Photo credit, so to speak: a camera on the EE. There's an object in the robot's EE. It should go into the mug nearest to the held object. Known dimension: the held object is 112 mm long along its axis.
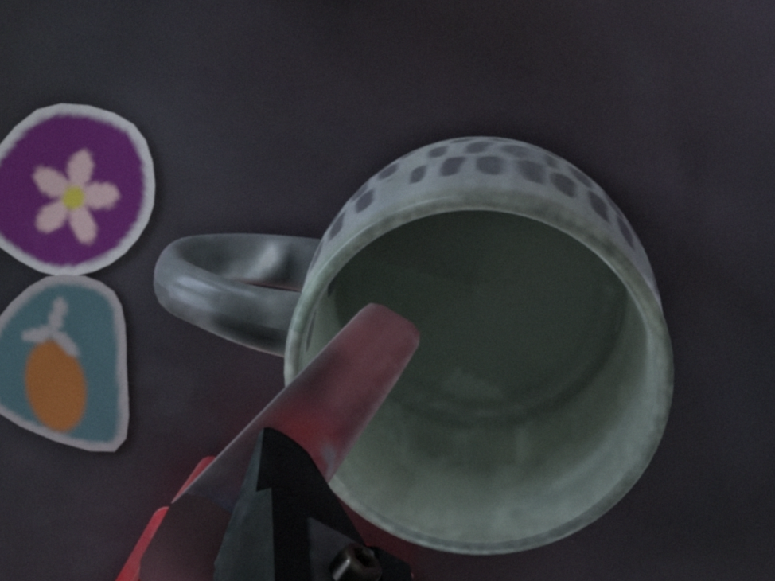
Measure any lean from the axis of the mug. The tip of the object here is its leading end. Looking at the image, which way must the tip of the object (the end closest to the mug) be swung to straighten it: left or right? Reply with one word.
left
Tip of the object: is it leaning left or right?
Right.
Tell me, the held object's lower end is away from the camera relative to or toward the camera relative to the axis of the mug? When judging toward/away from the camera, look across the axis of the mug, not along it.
Toward
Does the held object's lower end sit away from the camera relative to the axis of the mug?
No
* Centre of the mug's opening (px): (473, 382)
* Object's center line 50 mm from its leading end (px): (323, 414)
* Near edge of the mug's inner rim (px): (501, 209)
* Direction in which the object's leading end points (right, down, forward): [0.26, -0.19, 0.95]
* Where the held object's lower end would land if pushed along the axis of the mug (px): (390, 306)
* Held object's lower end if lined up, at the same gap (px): (472, 428)
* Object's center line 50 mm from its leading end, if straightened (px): (353, 435)
